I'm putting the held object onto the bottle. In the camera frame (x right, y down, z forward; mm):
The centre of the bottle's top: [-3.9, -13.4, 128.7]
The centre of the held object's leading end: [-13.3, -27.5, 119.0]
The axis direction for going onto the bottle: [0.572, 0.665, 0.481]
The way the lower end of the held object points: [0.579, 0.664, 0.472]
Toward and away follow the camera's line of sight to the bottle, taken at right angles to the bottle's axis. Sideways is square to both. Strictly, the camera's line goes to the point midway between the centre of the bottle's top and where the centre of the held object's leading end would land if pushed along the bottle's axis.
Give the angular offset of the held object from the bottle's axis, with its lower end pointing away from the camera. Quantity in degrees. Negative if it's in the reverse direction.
-1
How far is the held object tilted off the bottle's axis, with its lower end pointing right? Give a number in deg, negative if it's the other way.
0
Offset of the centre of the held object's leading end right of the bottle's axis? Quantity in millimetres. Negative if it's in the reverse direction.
2
